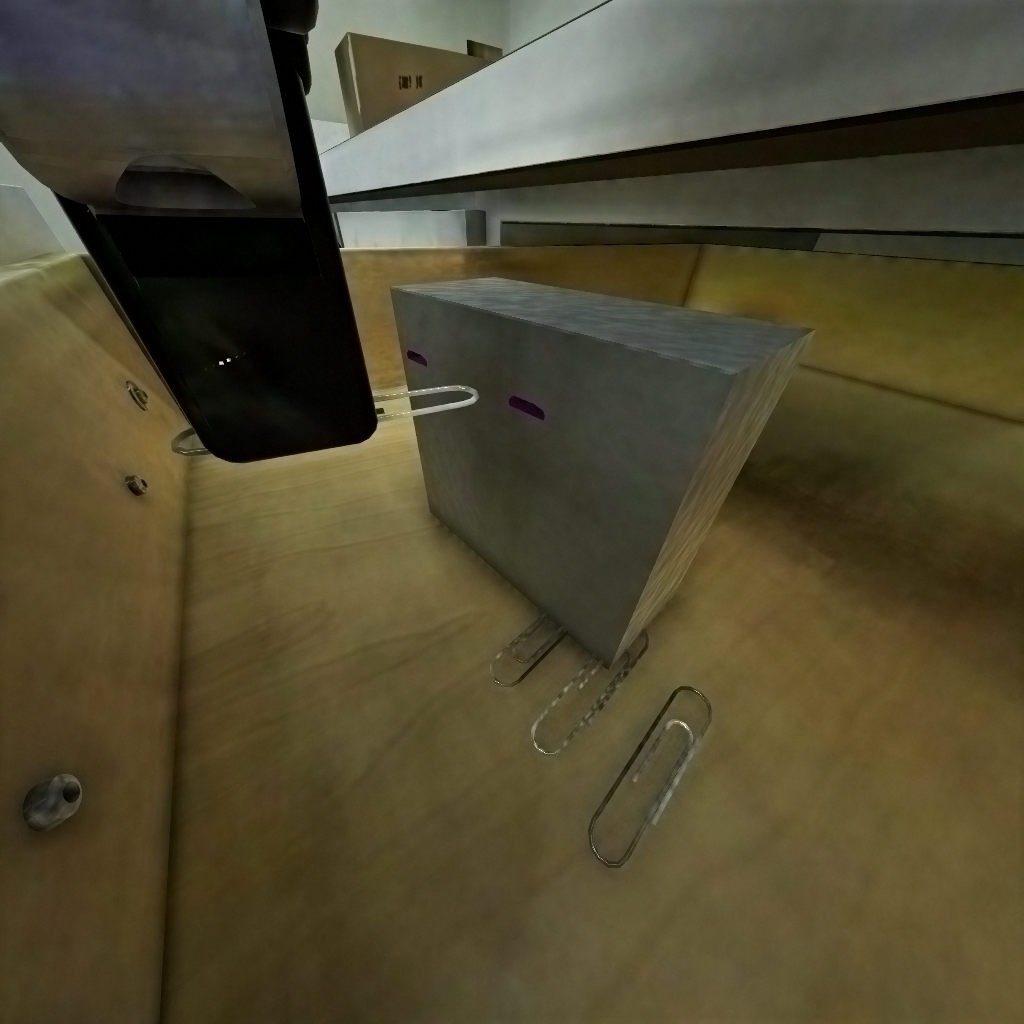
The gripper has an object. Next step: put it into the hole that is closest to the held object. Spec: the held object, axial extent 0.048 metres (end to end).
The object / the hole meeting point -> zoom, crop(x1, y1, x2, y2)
crop(320, 190, 600, 470)
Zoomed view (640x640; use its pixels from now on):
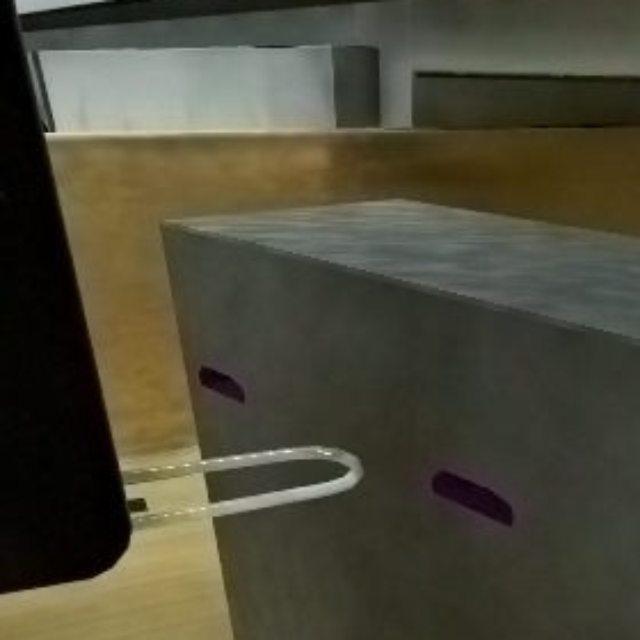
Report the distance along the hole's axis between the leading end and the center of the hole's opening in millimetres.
14 mm
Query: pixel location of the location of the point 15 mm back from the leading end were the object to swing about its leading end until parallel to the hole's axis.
(200, 511)
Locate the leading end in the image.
(360, 462)
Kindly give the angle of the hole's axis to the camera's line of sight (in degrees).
49 deg
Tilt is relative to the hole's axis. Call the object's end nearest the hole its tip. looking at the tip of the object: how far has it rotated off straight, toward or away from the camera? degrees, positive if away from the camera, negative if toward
-15°
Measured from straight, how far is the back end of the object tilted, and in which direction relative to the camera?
15°, away from the camera
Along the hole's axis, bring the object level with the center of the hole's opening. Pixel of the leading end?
(481, 424)
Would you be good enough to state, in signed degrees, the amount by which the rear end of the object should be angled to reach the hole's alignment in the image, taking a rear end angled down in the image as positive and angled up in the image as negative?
+8°
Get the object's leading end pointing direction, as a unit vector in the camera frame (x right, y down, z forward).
[0.90, -0.27, 0.34]
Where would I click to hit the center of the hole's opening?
(471, 495)
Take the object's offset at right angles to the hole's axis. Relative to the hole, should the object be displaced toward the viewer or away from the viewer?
Away from the viewer
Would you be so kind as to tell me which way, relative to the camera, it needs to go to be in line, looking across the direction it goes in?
Away from the camera
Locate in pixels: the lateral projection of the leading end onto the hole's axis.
(357, 538)
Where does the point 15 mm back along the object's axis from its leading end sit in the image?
(179, 490)
